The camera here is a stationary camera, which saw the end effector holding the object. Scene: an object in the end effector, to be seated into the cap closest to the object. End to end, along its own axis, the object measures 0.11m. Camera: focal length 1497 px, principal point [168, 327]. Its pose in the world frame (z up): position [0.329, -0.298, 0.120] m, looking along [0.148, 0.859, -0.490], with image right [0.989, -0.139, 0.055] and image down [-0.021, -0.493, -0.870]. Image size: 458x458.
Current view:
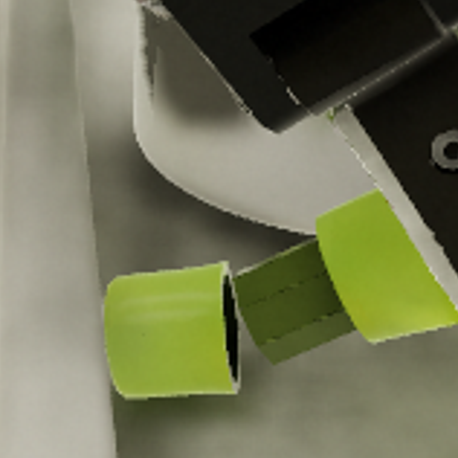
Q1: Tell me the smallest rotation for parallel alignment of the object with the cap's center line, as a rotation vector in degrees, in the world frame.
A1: [5, 20, 0]
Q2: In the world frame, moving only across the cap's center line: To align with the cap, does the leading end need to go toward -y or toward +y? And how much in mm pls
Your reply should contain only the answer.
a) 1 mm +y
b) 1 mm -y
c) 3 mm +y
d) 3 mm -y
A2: c
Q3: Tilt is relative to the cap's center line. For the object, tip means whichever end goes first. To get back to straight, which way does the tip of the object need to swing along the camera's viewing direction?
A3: Toward the camera
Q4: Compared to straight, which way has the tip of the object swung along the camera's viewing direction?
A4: Away from the camera
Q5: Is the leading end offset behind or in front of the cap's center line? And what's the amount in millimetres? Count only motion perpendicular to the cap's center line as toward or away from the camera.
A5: Hard to tell from this view: probably between 10 mm in front and 5 mm behind. A closer look or another angle would help.
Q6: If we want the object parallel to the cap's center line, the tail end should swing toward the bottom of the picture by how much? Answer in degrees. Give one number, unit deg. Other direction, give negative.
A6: 18
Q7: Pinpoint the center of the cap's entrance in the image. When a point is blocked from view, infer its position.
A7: [231, 327]
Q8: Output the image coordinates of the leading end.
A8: [256, 317]
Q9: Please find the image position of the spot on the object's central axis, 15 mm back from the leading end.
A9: [351, 276]
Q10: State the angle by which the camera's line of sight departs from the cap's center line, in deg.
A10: 83
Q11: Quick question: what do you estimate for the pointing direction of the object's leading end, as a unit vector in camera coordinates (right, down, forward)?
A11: [-0.87, 0.39, 0.31]
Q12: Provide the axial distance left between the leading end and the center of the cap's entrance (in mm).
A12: 4
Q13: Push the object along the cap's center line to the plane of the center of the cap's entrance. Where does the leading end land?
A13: [226, 320]
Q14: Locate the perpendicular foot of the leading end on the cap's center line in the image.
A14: [260, 325]
